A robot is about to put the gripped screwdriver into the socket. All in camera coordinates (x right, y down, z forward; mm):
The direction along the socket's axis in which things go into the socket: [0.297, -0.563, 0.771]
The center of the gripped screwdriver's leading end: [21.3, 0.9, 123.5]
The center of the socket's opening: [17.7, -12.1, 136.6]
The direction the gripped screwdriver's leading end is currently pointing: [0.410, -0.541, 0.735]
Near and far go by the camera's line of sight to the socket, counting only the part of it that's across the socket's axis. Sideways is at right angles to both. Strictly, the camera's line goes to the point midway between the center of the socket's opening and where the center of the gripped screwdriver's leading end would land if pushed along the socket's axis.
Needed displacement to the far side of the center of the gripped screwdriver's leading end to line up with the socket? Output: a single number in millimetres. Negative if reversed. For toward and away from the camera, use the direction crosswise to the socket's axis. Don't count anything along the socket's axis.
-1
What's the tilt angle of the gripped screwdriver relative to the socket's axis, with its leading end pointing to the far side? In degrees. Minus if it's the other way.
-1
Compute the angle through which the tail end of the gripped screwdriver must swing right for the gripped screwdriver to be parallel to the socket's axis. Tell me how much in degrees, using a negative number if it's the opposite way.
7
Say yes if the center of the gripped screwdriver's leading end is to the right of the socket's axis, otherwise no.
Yes
